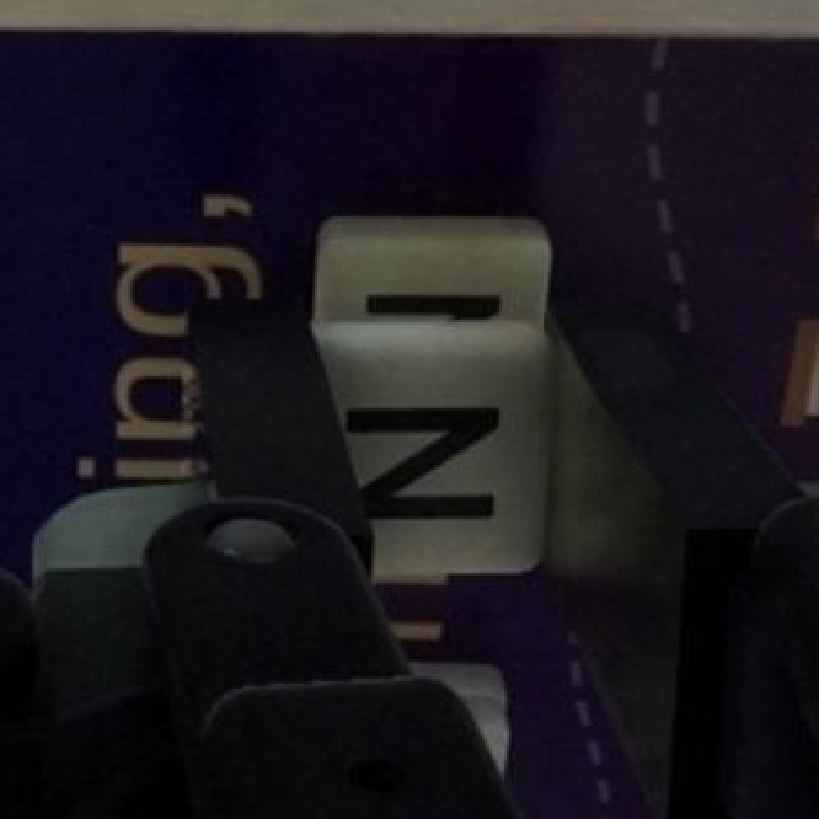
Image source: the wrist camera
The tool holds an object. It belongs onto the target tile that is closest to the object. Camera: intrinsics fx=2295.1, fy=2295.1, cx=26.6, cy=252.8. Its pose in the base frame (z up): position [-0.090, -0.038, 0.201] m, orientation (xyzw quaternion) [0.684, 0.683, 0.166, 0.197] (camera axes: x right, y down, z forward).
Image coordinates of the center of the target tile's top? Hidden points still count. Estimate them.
x=430, y=339
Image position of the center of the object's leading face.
x=411, y=437
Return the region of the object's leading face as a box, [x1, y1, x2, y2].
[281, 317, 547, 553]
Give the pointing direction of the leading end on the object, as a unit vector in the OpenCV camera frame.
[0.00, -0.35, 0.94]
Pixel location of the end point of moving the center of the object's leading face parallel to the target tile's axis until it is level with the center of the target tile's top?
x=383, y=284
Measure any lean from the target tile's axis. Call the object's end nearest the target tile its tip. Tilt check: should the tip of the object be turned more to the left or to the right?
right
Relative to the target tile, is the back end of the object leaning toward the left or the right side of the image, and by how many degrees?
Toward the right side, 4.4 degrees
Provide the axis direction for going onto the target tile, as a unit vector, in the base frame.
[0.00, 0.00, -1.00]
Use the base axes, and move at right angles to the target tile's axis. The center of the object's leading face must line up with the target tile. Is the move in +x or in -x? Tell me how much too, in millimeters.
5.4 mm +x
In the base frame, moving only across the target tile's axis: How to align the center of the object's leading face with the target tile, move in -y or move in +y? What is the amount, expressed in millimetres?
4.3 mm +y
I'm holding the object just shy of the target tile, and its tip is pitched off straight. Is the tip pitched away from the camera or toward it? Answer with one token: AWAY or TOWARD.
AWAY
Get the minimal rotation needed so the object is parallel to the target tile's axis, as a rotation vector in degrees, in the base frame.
[2, 10, 0]
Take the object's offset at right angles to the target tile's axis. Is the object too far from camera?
No
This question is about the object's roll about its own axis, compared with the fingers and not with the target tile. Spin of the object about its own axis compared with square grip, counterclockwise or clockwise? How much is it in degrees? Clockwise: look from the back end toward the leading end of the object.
0.8° counterclockwise
